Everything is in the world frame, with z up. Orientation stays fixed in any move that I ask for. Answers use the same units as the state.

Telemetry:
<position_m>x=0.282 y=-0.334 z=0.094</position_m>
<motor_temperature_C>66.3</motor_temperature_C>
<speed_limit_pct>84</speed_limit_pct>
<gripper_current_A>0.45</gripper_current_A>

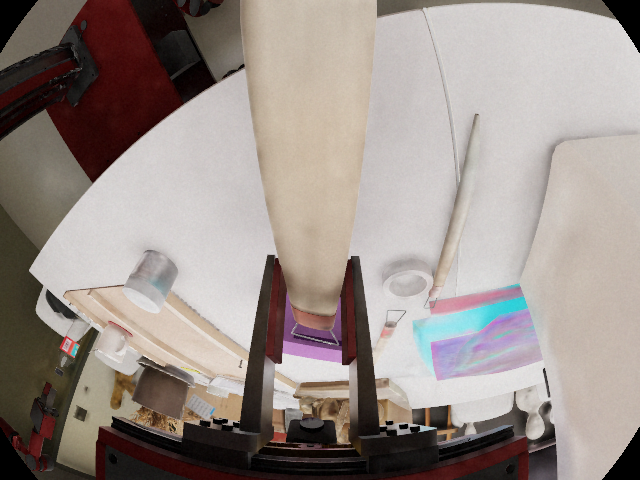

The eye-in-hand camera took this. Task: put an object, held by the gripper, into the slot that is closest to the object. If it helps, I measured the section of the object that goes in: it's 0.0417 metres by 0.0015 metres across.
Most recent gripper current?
0.45 A
